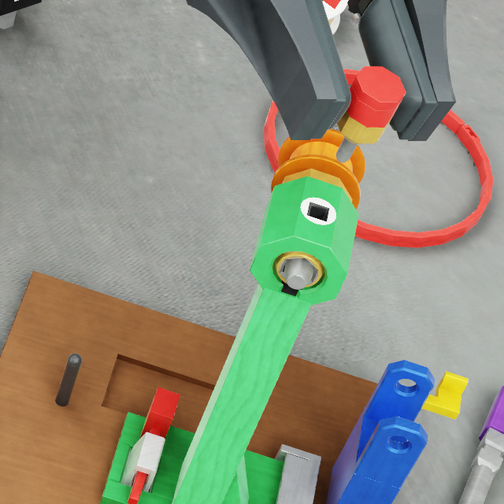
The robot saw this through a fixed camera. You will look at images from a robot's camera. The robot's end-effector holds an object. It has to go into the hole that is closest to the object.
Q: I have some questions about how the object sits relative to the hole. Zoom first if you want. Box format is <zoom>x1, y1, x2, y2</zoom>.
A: <zoom>230, 80, 420, 270</zoom>
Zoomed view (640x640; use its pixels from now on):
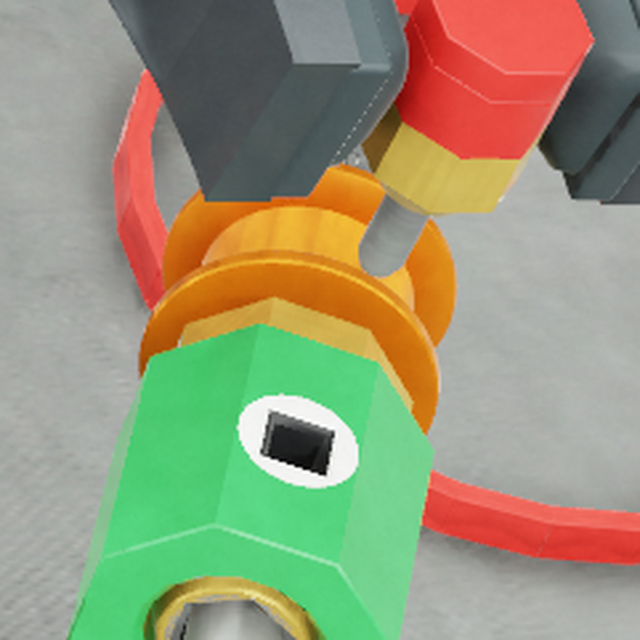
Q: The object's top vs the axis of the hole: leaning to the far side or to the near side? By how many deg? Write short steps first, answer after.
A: Leading end at (374, 266)
30 mm back along its center line: (484, 62)
If it were straight, that would be at (472, 47)
The difference has a component of 7.9 px to the near side
At about 6.35 px/mm, that's 7.9 / 6.35 = 1.2 mm
Its top leans asin(1.2 / 30) = 2° that way, so its leading end points to the far side
So: near side, 2 degrees
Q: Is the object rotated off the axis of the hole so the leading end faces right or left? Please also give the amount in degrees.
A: left, 3 degrees
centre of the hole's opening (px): (298, 441)
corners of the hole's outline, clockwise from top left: (273, 409), (333, 430), (323, 473), (263, 452)
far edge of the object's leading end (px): (381, 252)
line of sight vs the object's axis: 48 degrees
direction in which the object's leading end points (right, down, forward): [-0.31, 0.61, 0.72]
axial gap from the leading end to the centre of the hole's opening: 24.9 mm
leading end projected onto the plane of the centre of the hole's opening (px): (298, 435)
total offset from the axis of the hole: 0.8 mm
